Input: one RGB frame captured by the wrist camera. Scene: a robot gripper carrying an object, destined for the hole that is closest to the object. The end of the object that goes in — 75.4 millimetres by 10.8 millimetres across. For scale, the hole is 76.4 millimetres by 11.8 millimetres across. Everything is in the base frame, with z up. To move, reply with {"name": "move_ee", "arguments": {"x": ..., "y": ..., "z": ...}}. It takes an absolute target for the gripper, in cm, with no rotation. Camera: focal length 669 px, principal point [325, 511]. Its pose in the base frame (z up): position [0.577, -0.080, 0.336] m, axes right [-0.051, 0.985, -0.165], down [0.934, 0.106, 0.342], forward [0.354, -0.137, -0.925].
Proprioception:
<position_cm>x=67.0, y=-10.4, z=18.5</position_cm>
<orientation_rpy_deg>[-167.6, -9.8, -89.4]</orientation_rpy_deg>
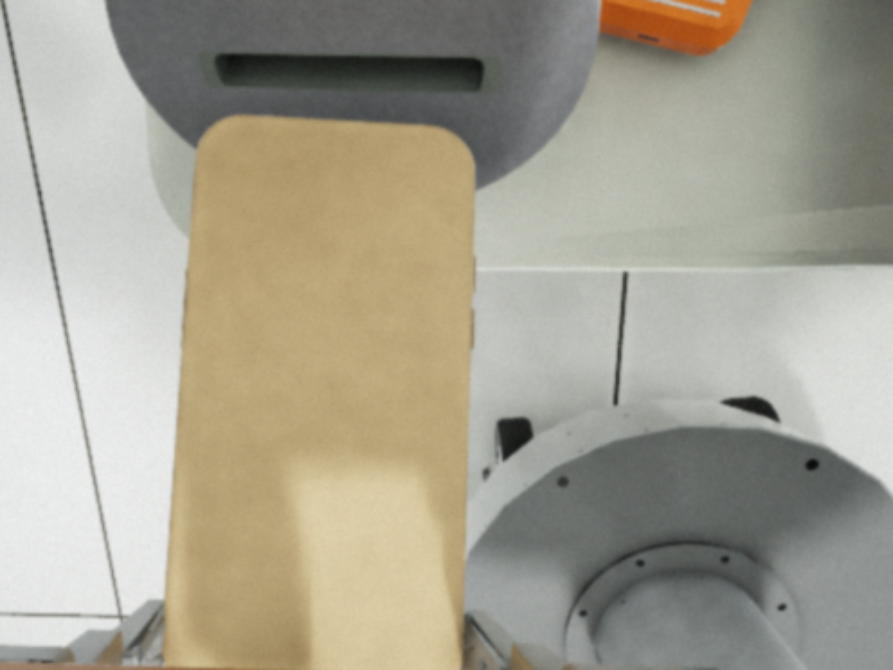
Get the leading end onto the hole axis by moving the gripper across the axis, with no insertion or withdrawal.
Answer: {"name": "move_ee", "arguments": {"x": 67.2, "y": -10.4, "z": 18.1}}
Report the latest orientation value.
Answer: [-167.6, -9.8, -89.4]
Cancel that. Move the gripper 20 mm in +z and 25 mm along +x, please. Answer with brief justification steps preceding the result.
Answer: Now at x=67.0, y=-10.4, z=18.5
Move by x=2.5, y=0.0, z=2.0
x: 67.0 + 2.5 = 69.5
y: -10.4 + 0.0 = -10.4
z: 18.5 + 2.0 = 20.5
=> {"name": "move_ee", "arguments": {"x": 69.5, "y": -10.4, "z": 20.5}}
